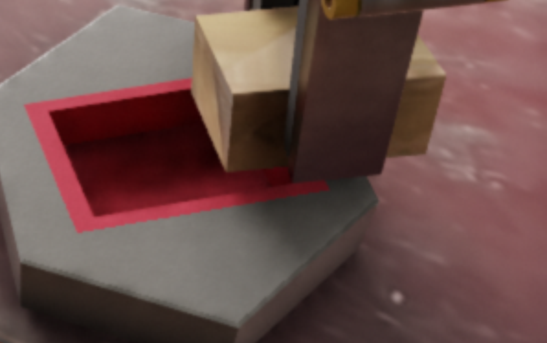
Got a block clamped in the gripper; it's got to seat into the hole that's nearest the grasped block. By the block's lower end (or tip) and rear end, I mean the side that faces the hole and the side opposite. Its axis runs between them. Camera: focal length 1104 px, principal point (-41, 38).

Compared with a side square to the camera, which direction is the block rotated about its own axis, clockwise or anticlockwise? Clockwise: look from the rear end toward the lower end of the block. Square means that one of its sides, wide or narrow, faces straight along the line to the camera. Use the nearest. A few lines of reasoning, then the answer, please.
Across its lower end, its midline runs from (201, 131) to (405, 113)
Square to the camera, that would run from (201, 106) to (411, 139)
So it's rolled about 20° anticlockwise
Final answer: Anticlockwise
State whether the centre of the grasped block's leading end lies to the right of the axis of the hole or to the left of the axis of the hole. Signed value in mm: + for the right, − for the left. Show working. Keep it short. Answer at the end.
Lower end at (303, 122), hole at (171, 145)
Gap along the axis ≈ 6.5 mm
Pushed straight in, it lands at (298, 137)
Its miss has a component of 122.0 px to the right
Scale that way ≈ 3.85 px/mm
Offset = 122.0 / 3.85 = 31.7 mm
Final answer: +31.7
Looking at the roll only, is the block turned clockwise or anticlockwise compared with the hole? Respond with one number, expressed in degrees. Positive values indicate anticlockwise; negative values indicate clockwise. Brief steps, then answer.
Across its lower end, its midline runs from (201, 131) to (405, 113)
Matched to the hole, that would run from (205, 141) to (400, 103)
So it's rolled about 8° clockwise
Final answer: -8
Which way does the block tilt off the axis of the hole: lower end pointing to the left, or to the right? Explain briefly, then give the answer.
Lower end at (303, 122)
10 mm back along its center line: (307, 96)
If it were straight, that would be at (310, 99)
The difference has a component of 4.0 px to the left
At about 4.07 px/mm, that's 4.0 / 4.07 = 1.0 mm
Its rear end leans asin(1.0 / 10) = 6° that way, so its lower end points to the right
Final answer: Right
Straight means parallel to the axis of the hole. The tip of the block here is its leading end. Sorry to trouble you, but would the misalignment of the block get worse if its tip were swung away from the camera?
No
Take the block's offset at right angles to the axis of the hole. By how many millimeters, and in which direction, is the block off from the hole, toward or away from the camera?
13.2 mm away from the camera
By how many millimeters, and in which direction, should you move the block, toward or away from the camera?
13.2 mm toward the camera
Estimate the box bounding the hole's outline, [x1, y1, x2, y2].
[48, 81, 302, 215]
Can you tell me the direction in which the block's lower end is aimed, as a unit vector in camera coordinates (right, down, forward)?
[0.10, 0.74, 0.66]
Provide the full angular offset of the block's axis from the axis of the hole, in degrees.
7
